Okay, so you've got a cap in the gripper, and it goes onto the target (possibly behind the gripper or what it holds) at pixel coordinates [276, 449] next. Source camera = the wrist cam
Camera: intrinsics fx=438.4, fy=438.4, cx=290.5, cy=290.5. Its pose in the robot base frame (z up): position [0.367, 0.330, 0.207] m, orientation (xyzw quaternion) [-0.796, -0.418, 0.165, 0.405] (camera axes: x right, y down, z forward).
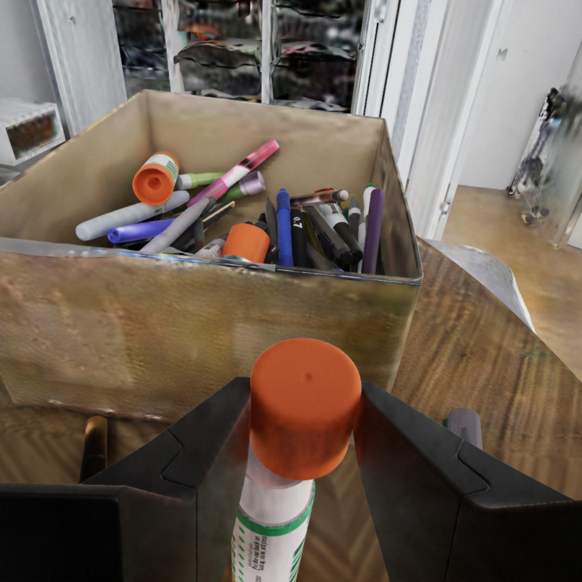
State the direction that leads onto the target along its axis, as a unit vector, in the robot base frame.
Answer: [0.00, 0.00, -1.00]

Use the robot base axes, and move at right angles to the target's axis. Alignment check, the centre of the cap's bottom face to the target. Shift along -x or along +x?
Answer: -x

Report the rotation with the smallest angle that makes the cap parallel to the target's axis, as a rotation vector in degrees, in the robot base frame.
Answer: [-2, -1, 0]

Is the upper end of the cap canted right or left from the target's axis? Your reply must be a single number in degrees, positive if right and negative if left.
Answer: -0.8

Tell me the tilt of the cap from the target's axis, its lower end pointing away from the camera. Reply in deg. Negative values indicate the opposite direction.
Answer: 2.1

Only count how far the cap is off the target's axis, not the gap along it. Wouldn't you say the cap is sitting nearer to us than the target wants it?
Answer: Yes
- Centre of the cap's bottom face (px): [299, 432]
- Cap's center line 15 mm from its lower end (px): [303, 397]
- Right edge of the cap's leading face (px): [348, 438]
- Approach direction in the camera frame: [-0.08, 0.78, 0.62]
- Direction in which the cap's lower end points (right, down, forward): [-0.06, 0.76, 0.64]
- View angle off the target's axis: 32.0 degrees

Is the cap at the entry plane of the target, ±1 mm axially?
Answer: No
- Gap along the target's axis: 11 mm
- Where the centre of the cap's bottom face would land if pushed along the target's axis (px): [295, 455]
